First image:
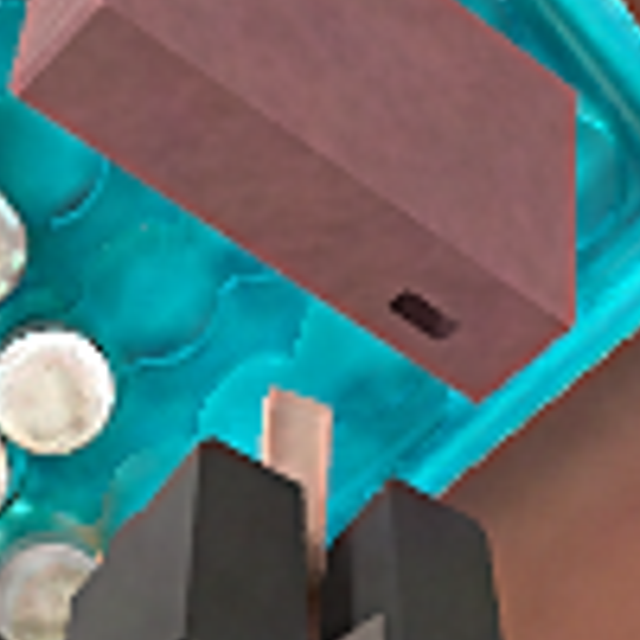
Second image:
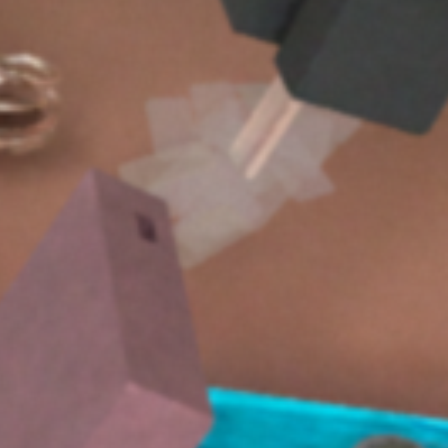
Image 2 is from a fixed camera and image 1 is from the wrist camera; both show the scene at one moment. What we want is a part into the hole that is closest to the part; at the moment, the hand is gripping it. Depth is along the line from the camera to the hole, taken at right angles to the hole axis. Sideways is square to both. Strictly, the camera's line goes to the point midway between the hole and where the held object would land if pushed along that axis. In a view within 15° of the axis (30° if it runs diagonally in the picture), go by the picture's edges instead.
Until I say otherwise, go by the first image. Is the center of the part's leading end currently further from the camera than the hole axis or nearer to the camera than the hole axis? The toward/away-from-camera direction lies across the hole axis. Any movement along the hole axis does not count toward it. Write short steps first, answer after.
The first image: leading end at (298, 403), hole at (423, 316)
The second image: leading end at (239, 167), hole at (146, 228)
Let g be the gap along the axis, d the offset away from the first image's camera, and s the offset to the right in the first image
s ≈ -7.8 mm
In the first image it looks 6.0 mm out along the axis: 0.66 g + 0.75 d + 0.02 s = 6.0
In the second image it looks 10.4 mm out along the axis: 0.91 g + 0.36 d + 0.21 s = 10.4
Solving: g = 15.3 mm, d = -5.3 mm
Final answer: Nearer

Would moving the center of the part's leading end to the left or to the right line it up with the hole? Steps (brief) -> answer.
Leading end at (298, 403), hole at (423, 316)
Gap along the axis ≈ 15.2 mm
Pushed straight in, it lands at (314, 250)
Its miss has a component of 114.1 px to the left
Scale that way ≈ 14.65 px/mm
Offset = 114.1 / 14.65 = 7.8 mm
Final answer: Right
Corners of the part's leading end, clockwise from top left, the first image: (272, 384), (333, 405), (324, 421), (263, 401)
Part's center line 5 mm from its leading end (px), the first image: (294, 455)
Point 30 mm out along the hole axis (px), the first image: (403, 638)
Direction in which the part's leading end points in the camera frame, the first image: [0.04, -0.72, 0.70]
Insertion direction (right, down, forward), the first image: [0.07, -0.74, 0.67]
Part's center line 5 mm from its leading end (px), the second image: (265, 127)
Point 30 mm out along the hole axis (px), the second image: (303, 5)
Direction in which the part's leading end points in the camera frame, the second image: [-0.45, 0.71, 0.54]
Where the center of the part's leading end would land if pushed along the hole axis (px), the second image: (160, 277)

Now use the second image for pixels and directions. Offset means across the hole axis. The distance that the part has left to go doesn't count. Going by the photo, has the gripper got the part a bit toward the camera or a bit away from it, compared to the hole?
A bit toward the camera, 8.2 mm.

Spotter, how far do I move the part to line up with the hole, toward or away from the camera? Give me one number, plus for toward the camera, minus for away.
-8.2 mm
